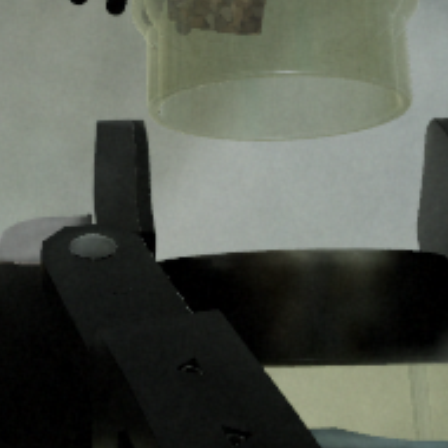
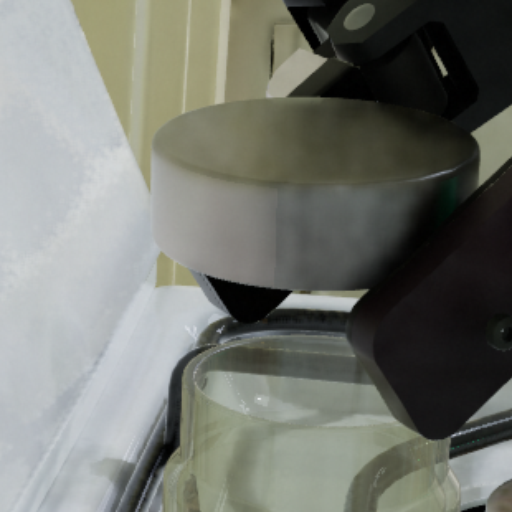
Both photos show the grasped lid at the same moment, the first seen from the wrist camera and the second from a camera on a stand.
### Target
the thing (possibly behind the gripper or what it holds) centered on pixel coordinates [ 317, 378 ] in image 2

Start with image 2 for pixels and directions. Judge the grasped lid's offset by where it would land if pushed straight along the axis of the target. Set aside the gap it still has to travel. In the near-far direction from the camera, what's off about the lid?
It's too near the camera.
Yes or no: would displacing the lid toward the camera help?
No
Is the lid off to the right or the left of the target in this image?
The left
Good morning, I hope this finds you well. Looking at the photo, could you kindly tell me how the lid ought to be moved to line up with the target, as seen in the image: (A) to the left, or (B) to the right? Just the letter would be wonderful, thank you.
B
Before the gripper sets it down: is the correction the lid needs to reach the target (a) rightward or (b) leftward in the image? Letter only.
a
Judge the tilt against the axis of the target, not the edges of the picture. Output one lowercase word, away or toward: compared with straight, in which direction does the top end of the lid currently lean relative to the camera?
toward
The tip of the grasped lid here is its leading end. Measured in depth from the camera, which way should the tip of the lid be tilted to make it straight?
Toward the camera
